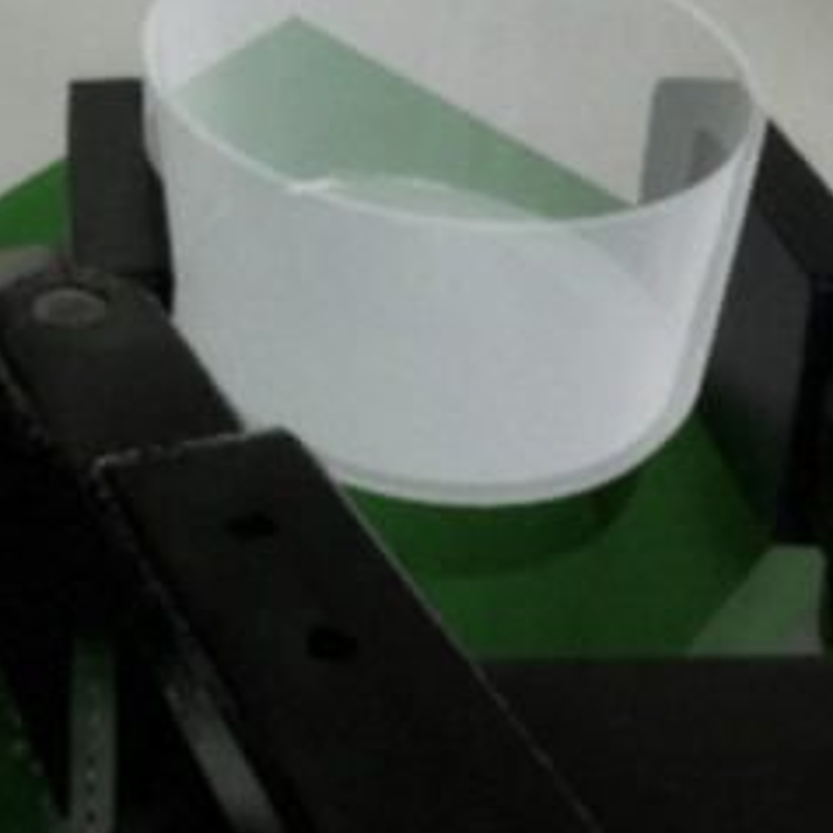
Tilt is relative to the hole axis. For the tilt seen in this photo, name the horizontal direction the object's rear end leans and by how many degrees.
Left, 6°

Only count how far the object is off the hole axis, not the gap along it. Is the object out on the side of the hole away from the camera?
No

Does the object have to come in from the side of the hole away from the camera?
No

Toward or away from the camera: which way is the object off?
Toward the camera

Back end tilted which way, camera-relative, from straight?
Away from the camera.

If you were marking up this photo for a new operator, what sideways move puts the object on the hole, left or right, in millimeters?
Left, 2.4 mm

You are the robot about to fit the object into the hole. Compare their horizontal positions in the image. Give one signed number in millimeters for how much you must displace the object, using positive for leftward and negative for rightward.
+2.4 mm

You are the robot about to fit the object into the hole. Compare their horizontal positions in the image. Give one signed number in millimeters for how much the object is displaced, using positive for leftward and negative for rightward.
-2.4 mm
